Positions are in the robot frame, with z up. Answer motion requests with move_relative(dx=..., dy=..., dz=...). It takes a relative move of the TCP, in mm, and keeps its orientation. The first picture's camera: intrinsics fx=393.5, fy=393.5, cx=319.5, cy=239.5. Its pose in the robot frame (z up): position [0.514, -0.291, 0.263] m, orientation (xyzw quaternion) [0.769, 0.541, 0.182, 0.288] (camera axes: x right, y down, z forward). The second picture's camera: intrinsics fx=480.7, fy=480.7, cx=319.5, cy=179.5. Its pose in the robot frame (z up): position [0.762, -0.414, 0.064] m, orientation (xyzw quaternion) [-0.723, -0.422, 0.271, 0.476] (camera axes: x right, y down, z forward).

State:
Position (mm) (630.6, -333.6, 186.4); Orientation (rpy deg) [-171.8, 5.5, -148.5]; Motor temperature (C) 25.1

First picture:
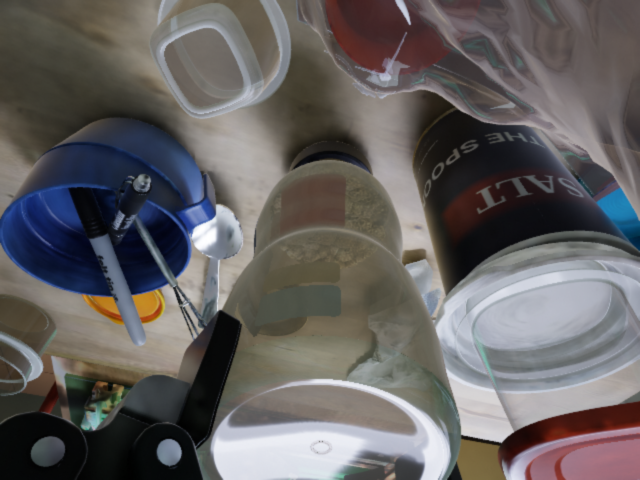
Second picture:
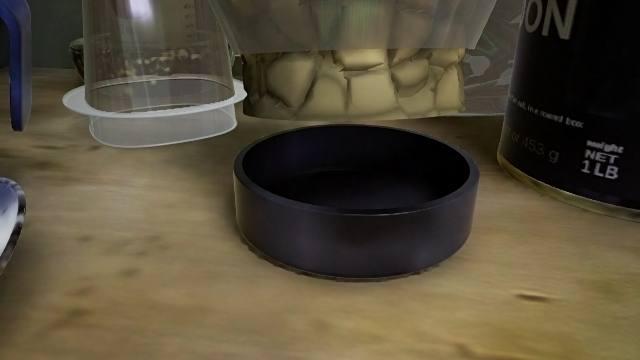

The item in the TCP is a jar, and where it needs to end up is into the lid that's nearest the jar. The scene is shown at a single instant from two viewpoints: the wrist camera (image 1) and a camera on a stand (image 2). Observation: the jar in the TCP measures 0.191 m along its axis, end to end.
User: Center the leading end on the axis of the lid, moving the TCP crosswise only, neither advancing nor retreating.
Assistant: move_relative(dx=2.6, dy=-0.6, dz=0.0)

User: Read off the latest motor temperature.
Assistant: 25.1 C

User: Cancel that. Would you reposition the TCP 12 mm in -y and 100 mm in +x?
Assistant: move_relative(dx=100.0, dy=-12.0, dz=0.0)
